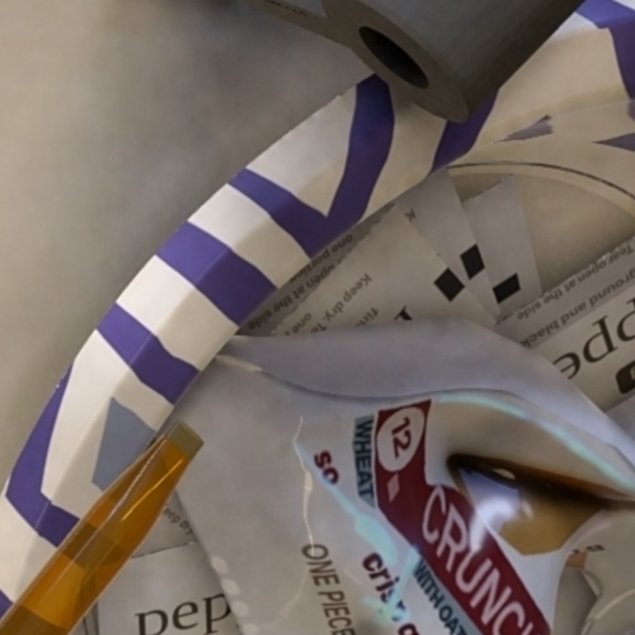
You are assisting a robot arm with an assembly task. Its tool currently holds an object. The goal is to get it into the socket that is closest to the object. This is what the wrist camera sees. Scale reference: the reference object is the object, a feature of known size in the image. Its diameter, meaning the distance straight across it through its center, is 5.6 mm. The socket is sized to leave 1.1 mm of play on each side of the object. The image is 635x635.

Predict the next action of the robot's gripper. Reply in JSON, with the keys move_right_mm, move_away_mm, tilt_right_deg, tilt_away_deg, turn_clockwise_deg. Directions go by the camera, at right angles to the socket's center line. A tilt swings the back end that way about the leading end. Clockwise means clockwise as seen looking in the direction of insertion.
{"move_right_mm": -10.0, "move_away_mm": 0.1, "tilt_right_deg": -5, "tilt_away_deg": 12, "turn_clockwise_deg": 0}

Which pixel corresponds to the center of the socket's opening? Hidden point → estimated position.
(393, 57)

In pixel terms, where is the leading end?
(191, 431)

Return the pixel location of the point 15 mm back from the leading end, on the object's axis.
(87, 561)

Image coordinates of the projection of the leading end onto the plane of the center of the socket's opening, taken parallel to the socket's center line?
(482, 134)
